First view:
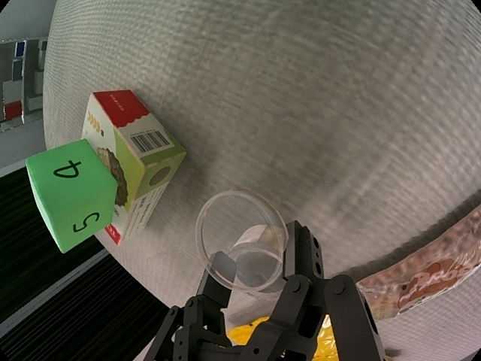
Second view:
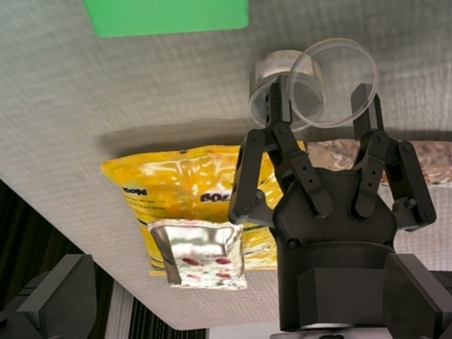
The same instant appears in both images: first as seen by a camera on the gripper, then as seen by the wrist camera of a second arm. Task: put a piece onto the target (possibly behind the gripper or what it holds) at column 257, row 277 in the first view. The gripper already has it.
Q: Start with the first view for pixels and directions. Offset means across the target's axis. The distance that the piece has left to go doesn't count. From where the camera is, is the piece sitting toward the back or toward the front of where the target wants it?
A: front
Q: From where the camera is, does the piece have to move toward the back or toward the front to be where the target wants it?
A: back
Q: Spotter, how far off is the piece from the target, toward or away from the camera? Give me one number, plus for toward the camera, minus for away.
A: +37.7 mm
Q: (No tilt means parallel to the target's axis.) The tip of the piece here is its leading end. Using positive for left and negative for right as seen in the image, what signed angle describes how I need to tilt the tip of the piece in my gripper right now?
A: 16.0°
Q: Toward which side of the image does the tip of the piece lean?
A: Right
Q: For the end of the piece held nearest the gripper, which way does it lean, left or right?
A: left
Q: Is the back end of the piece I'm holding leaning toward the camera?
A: Yes.
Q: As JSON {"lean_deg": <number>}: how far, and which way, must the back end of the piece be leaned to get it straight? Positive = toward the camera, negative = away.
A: {"lean_deg": -15.9}
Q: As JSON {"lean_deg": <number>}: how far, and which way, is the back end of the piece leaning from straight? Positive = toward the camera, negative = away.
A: {"lean_deg": 15.9}
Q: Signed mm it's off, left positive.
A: 22.4 mm
